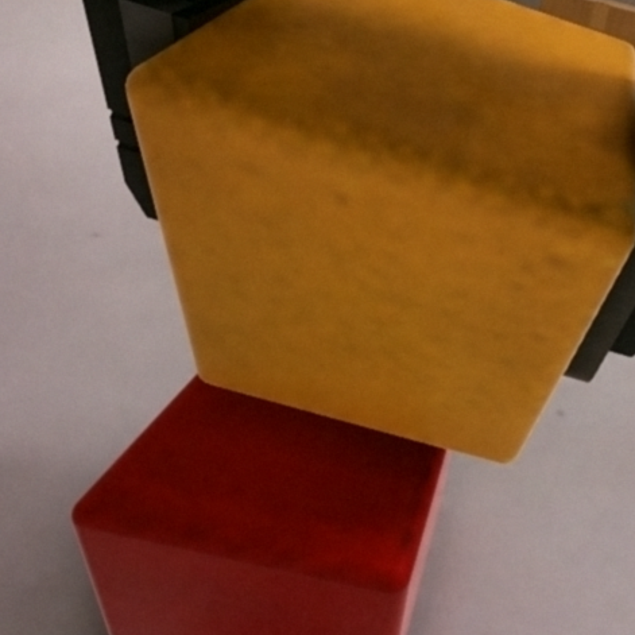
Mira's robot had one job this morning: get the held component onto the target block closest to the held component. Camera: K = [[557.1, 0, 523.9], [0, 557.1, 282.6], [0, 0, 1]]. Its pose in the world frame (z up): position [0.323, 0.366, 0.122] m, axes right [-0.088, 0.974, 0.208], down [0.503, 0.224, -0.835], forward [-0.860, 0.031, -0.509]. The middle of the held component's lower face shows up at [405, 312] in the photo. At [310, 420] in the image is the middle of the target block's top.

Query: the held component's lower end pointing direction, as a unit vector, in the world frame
[-0.23, -0.08, -0.97]

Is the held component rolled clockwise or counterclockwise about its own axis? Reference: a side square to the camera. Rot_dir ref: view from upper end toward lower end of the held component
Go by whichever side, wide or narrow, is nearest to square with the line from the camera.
Clockwise

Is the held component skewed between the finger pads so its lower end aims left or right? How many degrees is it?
0.0°

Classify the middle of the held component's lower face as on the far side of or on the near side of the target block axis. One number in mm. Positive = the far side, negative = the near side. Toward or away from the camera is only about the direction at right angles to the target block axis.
9

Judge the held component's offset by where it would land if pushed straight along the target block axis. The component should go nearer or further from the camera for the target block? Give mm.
Nearer, 9 mm.

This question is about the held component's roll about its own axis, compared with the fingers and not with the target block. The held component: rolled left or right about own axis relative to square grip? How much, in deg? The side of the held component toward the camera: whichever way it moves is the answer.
0.4° left

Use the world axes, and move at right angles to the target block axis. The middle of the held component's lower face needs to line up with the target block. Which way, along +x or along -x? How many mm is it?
13 mm +x

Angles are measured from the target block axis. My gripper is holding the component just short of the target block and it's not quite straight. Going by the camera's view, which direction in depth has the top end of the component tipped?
Toward the camera

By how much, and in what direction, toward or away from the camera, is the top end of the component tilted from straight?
14.1° toward the camera

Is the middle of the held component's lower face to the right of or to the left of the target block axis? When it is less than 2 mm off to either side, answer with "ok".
Right

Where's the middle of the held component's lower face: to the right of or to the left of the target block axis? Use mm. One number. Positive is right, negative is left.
14
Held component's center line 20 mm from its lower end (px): [420, 227]
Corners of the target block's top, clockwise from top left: [247, 313], [468, 363], [406, 584], [61, 510]
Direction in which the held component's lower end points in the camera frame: [-0.26, 0.68, 0.69]
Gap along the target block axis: 17 mm
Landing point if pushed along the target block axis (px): [396, 384]
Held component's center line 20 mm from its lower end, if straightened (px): [418, 209]
